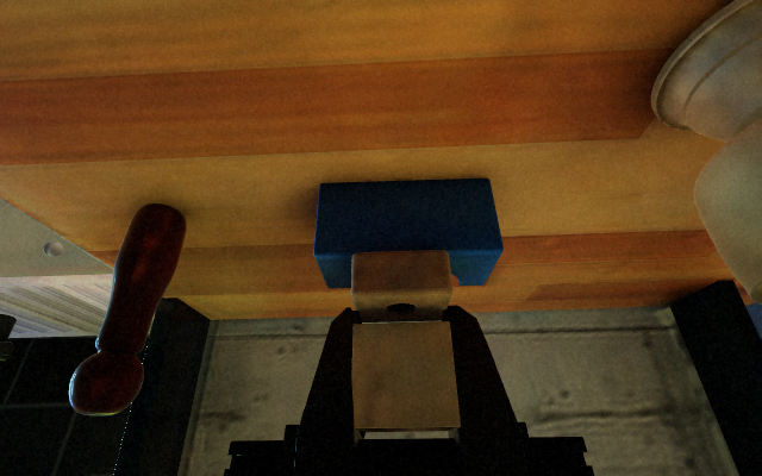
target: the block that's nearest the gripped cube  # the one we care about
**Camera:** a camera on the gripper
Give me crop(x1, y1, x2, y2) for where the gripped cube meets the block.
crop(280, 226, 530, 476)
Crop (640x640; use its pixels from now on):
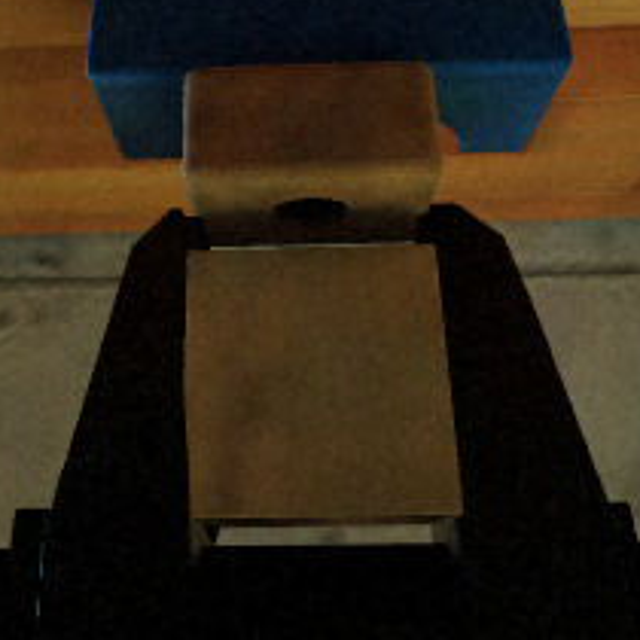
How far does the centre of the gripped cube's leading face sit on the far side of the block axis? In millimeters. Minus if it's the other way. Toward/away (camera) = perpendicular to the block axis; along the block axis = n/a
9.8
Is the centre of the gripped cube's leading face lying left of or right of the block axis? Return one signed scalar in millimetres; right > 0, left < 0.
-0.3
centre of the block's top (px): [312, 214]
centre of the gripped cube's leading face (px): [312, 278]
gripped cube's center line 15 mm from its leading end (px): [317, 398]
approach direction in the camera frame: [-0.02, -0.87, 0.49]
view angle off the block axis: 72°
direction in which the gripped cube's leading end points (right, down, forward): [-0.01, -0.87, 0.49]
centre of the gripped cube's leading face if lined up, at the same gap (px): [313, 257]
